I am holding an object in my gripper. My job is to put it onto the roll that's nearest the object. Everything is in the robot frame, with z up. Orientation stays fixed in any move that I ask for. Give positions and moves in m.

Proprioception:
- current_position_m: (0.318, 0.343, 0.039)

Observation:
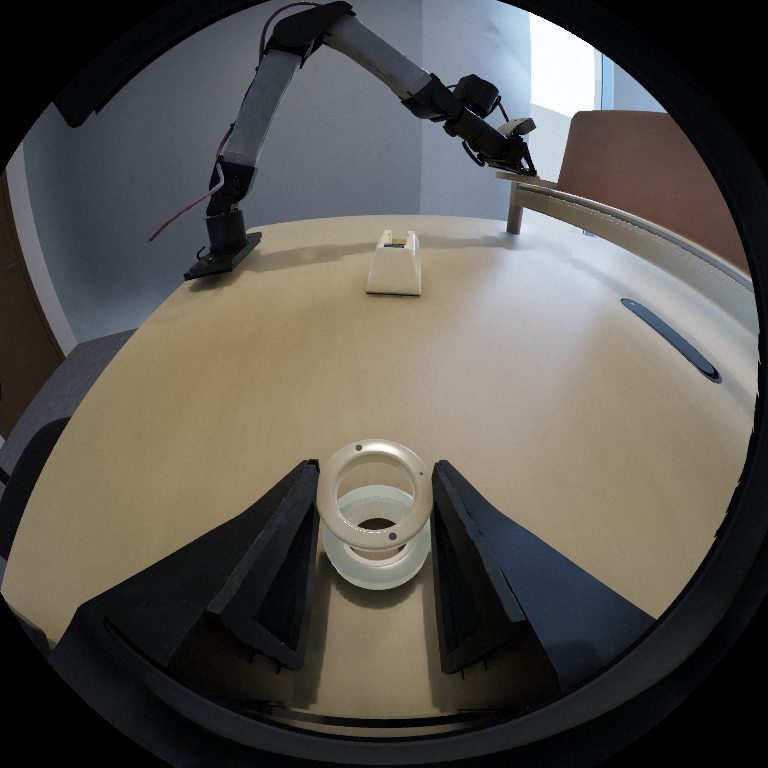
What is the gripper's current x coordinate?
0.318 m
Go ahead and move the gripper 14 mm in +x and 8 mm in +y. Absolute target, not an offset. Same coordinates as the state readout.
(0.332, 0.351, 0.039)
